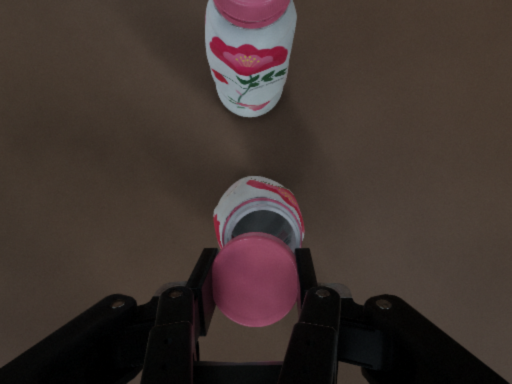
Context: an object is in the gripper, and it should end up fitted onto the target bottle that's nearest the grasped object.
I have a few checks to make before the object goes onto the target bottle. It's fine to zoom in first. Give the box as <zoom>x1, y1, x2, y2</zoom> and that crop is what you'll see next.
<zoom>190, 160, 410, 380</zoom>
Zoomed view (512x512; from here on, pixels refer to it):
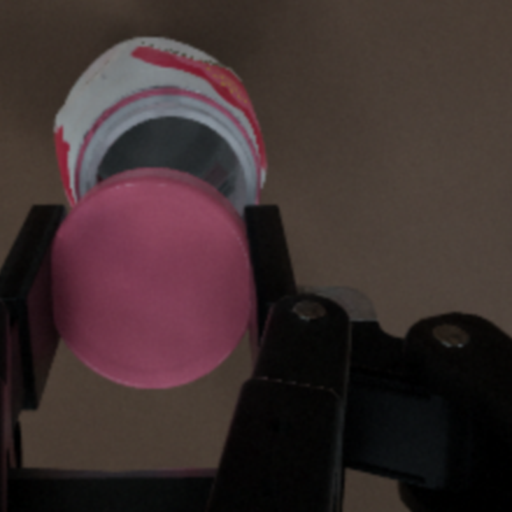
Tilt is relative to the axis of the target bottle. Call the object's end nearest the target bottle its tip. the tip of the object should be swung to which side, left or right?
left
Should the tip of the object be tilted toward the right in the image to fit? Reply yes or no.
no
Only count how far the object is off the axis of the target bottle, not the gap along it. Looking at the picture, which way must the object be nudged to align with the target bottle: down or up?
Up
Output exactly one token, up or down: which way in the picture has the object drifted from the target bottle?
down
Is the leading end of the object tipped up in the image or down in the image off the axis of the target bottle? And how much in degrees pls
1 degree down
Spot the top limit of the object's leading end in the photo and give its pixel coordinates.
(153, 167)
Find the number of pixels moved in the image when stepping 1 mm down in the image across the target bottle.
4.9
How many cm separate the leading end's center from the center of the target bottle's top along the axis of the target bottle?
Unclear from nearly end-on: about 0.00 to 0.60 cm. A look from the side would settle it.
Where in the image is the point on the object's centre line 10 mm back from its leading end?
(150, 281)
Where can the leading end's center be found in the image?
(153, 268)
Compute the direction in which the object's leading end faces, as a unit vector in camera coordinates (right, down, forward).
[0.06, -0.01, 1.00]
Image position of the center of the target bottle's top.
(170, 192)
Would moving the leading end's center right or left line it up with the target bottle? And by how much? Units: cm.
0.34 cm right
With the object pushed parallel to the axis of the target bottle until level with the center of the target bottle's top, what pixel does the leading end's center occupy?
(153, 264)
